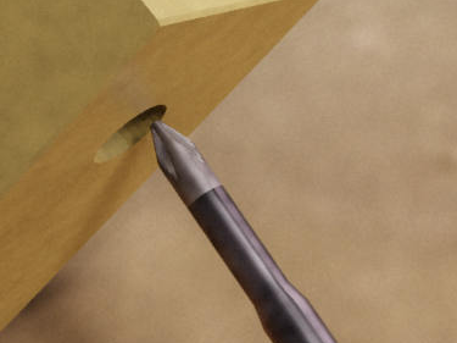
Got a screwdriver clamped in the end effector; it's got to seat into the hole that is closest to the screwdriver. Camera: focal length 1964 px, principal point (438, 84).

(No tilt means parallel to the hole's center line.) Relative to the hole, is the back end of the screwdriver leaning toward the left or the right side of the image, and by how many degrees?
Toward the left side, 4 degrees
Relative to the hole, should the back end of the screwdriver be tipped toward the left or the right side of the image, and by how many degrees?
Toward the right side, 4 degrees
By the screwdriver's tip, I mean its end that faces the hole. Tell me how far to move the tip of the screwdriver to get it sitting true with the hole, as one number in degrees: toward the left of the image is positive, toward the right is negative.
4°
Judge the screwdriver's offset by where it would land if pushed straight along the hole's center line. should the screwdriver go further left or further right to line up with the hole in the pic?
further left
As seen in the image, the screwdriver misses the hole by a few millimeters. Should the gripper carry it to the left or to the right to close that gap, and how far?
To the left, 3.0 mm
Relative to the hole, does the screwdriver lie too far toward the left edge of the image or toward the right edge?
It lies too far toward the right edge.
